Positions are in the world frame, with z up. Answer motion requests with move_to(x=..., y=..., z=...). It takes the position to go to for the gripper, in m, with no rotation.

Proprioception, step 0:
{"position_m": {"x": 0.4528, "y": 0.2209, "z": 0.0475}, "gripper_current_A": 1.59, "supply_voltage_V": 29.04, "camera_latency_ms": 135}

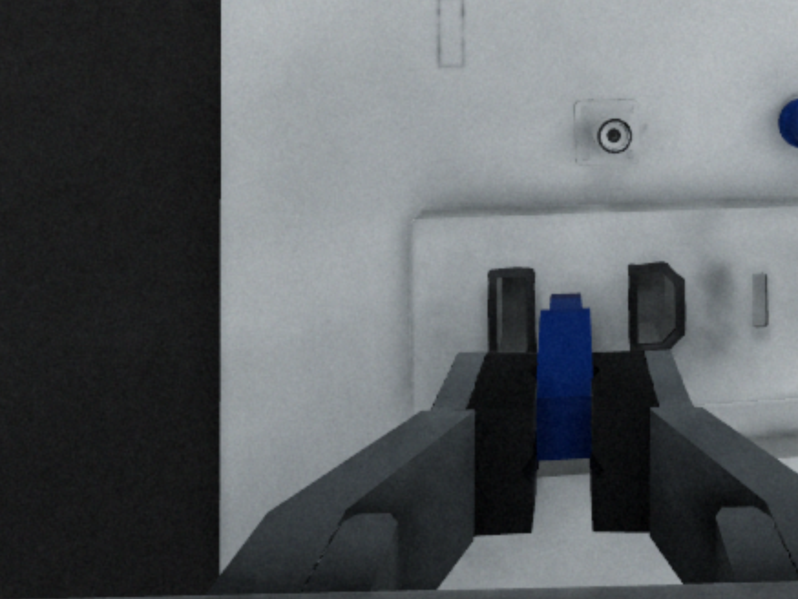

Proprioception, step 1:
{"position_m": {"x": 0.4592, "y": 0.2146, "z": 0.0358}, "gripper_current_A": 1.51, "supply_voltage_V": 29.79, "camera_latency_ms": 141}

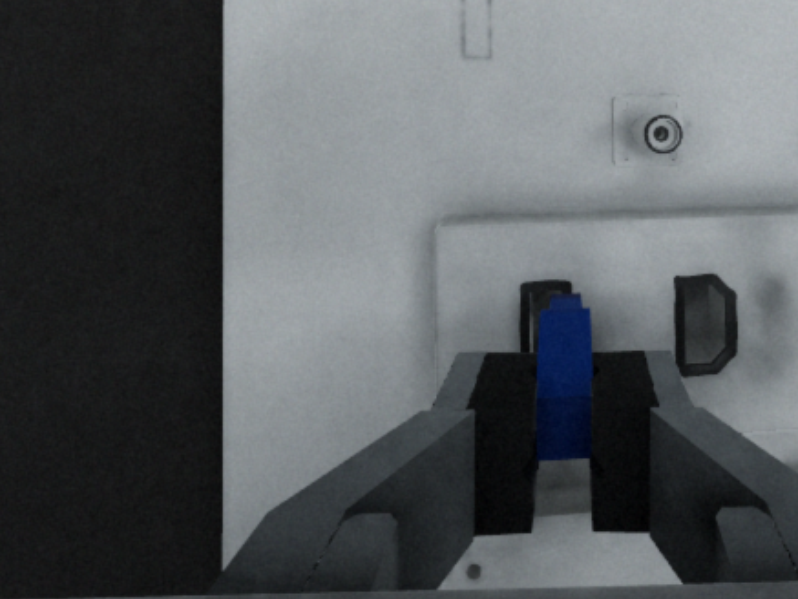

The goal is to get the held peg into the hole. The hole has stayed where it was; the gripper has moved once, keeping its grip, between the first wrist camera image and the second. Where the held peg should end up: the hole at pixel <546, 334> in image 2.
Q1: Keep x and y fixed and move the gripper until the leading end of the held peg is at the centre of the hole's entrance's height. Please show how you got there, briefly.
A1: Now at {"x": 0.4592, "y": 0.2146, "z": 0.0358}
Move by {"x": 0.0000, "y": 0.0000, "z": -0.0057}
x: 0.4592 + 0.0000 = 0.4592
y: 0.2146 + 0.0000 = 0.2146
z: 0.0358 - 0.0057 = 0.0301
So: move_to(x=0.4592, y=0.2146, z=0.0301)
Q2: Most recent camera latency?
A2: 141 ms
